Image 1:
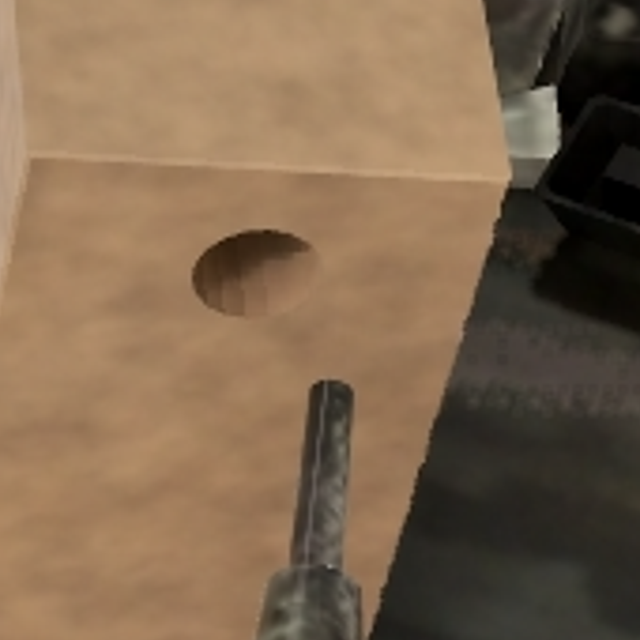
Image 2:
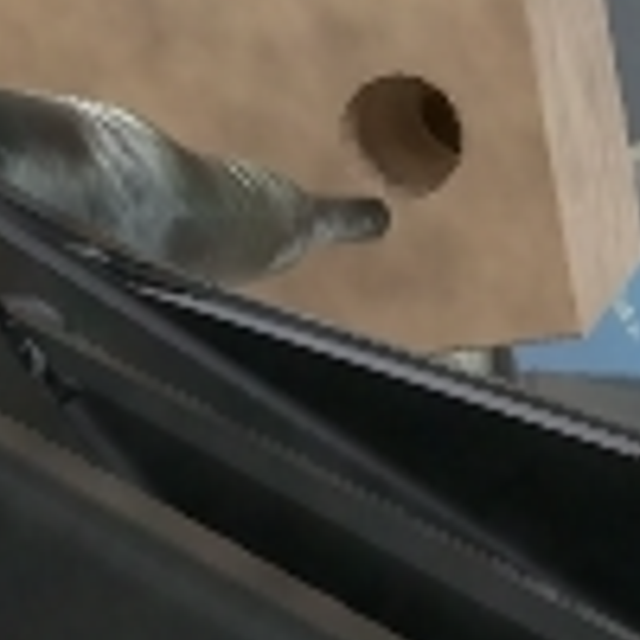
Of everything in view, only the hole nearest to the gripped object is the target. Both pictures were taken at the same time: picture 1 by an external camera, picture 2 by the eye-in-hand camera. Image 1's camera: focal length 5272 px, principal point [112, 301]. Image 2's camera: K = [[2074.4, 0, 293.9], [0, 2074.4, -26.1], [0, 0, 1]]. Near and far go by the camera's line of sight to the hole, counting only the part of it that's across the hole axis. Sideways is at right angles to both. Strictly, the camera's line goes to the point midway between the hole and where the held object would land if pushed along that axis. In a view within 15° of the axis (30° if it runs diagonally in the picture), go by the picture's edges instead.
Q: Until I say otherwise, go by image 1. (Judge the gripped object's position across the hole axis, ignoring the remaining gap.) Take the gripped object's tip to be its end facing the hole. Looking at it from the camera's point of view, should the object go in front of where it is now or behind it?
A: front

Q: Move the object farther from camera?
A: No

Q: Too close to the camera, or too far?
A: Too far.

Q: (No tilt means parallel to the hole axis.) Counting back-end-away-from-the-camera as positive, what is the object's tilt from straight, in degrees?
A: 3 degrees

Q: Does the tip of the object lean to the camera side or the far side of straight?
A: It leans to the camera side, by 3°.

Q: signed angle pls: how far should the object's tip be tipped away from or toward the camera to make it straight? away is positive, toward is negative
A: +3°

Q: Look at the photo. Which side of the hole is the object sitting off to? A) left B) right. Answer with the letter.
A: B

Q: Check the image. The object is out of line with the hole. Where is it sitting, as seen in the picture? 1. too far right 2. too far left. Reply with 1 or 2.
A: 1

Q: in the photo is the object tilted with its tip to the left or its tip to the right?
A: right
